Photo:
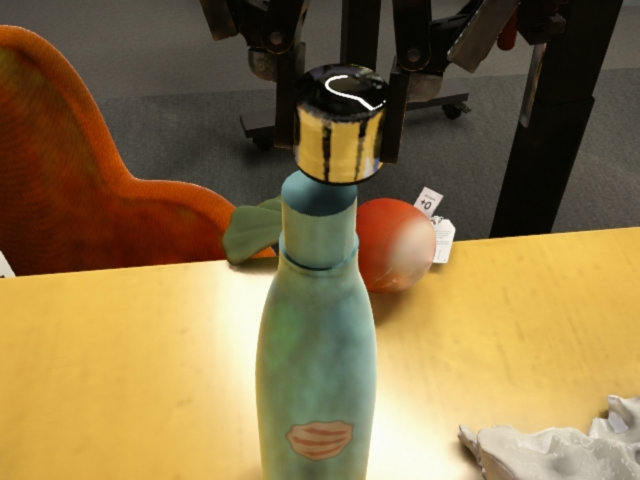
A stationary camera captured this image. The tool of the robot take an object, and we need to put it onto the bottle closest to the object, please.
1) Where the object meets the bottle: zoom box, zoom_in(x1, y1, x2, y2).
zoom_in(210, 10, 430, 230)
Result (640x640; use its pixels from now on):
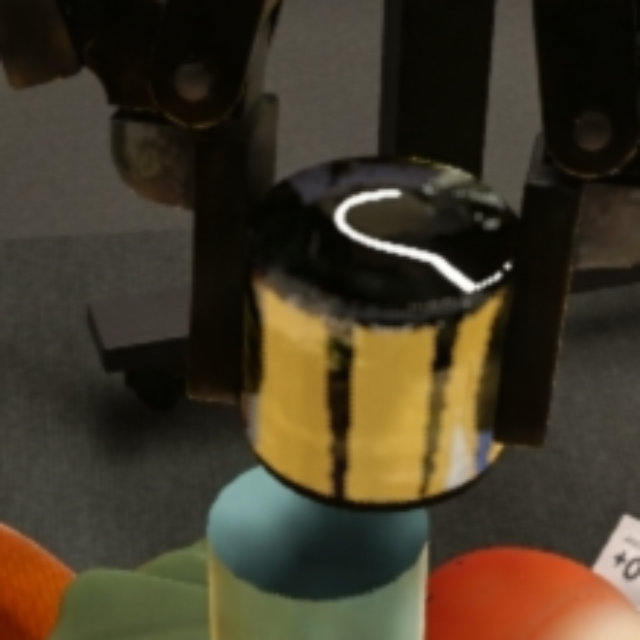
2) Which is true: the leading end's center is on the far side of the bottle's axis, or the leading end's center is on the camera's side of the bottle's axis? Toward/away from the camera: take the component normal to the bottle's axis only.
far side
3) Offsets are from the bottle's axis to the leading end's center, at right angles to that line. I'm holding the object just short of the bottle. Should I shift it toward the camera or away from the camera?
I should shift it toward the camera.
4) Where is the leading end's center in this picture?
(374, 428)
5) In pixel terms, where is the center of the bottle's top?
(318, 523)
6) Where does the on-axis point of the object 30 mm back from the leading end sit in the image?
(382, 250)
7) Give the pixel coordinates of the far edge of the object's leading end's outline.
(375, 350)
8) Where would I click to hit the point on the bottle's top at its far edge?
(321, 451)
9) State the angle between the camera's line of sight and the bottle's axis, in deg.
48°
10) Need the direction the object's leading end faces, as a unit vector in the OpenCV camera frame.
[-0.02, 0.70, 0.71]
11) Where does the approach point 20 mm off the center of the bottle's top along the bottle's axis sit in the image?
(320, 415)
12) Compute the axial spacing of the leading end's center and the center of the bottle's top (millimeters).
14.2 mm
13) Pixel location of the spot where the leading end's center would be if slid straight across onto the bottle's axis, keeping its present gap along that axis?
(319, 448)
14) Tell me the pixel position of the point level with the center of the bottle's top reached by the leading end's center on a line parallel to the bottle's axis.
(371, 504)
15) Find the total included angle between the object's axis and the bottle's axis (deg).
0°
